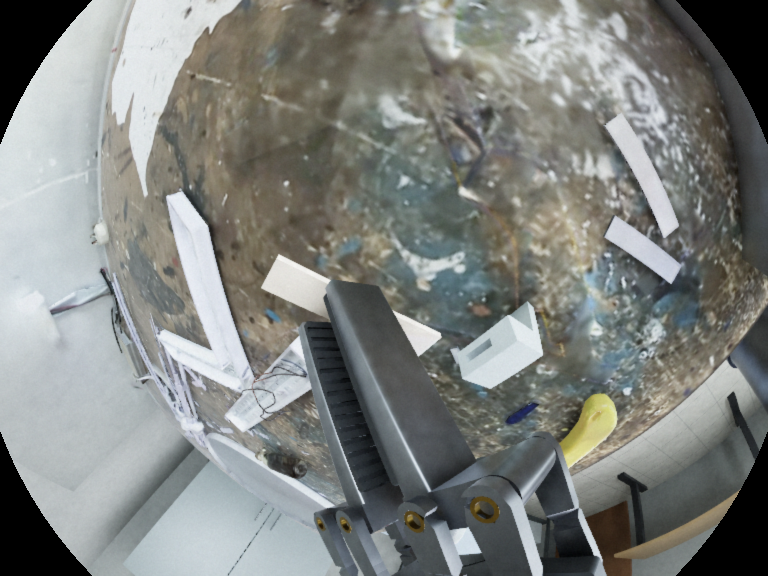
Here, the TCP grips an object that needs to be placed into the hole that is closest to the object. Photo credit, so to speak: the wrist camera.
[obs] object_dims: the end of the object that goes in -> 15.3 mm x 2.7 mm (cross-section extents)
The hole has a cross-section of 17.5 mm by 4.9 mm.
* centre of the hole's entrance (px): x=478, y=350

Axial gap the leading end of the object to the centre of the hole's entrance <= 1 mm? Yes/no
no

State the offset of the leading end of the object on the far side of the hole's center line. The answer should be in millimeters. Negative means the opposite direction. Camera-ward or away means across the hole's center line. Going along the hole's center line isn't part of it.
-2
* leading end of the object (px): x=429, y=345

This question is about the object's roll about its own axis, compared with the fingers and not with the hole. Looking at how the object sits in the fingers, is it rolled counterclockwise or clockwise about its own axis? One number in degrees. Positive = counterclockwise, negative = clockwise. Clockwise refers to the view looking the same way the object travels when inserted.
2
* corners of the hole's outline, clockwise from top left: x=465, y=355, x=489, y=337, x=492, y=345, x=466, y=363
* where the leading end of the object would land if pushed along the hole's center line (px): x=475, y=364
